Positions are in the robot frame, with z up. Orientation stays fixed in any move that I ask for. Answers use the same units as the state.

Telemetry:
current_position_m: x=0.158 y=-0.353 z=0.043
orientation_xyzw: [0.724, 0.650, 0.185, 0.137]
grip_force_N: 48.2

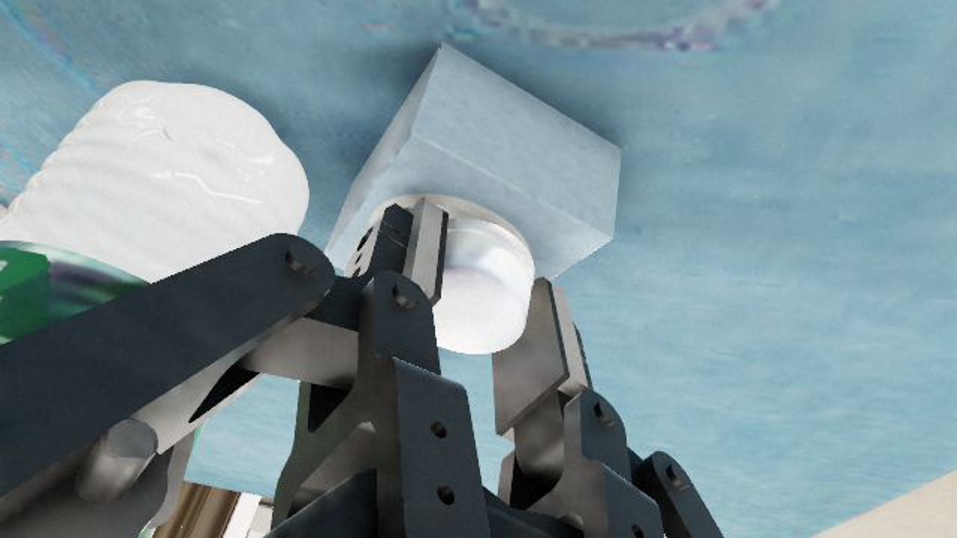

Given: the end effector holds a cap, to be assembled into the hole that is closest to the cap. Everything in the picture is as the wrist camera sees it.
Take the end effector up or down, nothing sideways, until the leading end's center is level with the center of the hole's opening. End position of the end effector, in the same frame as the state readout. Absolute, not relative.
x=0.158 y=-0.353 z=0.038
